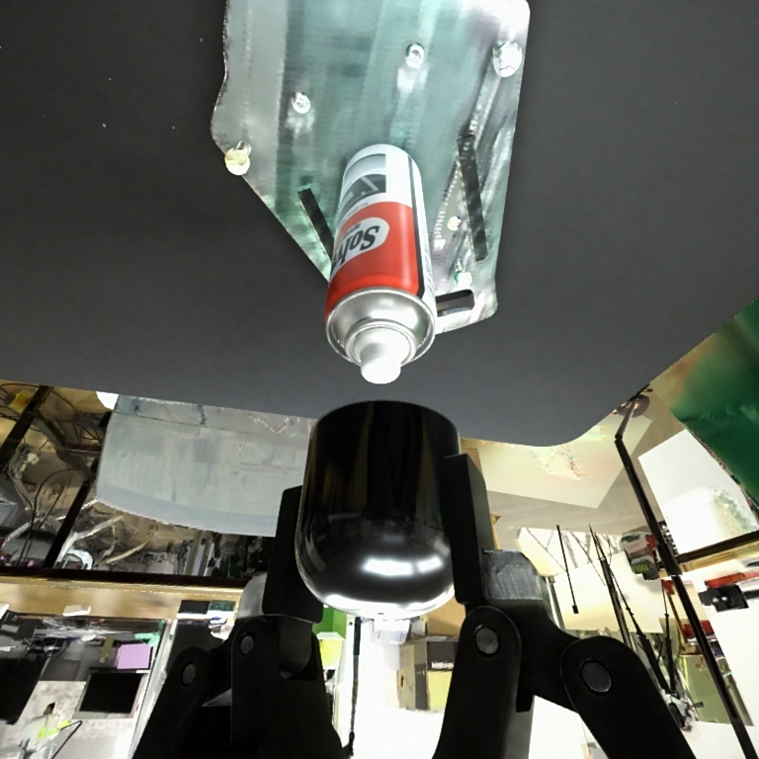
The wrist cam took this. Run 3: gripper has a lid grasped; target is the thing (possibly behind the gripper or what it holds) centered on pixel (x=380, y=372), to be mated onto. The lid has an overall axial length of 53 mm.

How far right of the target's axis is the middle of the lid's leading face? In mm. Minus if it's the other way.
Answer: 1.8
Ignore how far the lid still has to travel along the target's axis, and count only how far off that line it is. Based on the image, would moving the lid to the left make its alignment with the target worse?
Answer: No
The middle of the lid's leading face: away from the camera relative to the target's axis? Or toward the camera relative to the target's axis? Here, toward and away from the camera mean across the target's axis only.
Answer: Toward
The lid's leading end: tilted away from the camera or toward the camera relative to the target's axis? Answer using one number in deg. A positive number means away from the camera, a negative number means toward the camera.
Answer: 1
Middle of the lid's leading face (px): (384, 443)
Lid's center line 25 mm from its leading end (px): (383, 512)
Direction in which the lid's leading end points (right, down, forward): [0.03, -0.77, 0.63]
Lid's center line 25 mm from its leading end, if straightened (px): (384, 513)
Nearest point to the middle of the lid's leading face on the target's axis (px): (379, 449)
